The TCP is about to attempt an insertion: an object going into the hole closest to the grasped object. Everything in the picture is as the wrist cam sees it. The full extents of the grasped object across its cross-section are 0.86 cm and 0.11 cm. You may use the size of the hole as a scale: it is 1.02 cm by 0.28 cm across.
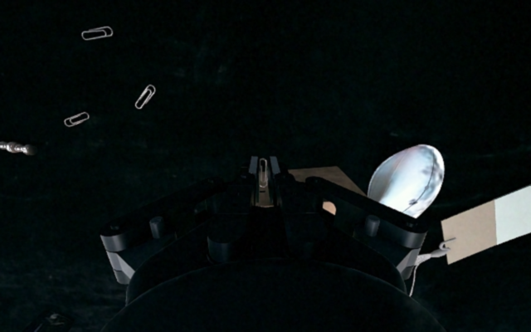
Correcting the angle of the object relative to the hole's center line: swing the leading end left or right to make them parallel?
Right

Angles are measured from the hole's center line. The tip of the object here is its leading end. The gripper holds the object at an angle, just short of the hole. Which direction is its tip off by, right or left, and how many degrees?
Left, 6 degrees

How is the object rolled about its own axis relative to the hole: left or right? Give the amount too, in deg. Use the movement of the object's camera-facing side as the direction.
Hard to tell from this view: somewhere between 52° left and 3° left. I'd look again from closer, or from another side.

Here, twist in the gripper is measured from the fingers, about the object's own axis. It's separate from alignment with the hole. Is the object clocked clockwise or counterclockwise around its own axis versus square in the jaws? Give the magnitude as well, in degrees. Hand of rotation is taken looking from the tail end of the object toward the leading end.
Unclear from this view: probably between 26° clockwise and 23° counterclockwise. A closer look or another angle would help.

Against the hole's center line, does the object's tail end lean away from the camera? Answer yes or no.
No

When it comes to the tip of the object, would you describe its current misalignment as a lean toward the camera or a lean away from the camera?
Away

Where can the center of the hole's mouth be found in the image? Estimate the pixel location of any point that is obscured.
x=259, y=191

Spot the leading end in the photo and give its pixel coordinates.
x=262, y=187

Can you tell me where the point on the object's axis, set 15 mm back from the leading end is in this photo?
x=263, y=173

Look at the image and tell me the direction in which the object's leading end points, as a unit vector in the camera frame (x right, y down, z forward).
[-0.04, 0.85, 0.52]

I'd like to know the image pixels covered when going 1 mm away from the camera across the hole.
0.5

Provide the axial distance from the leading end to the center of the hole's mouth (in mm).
4.8

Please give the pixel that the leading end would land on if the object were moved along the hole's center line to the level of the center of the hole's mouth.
x=263, y=191

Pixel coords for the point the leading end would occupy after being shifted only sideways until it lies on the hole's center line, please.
x=258, y=187

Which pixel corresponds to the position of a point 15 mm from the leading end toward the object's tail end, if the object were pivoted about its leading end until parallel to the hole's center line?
x=261, y=171

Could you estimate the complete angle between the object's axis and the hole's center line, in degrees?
13
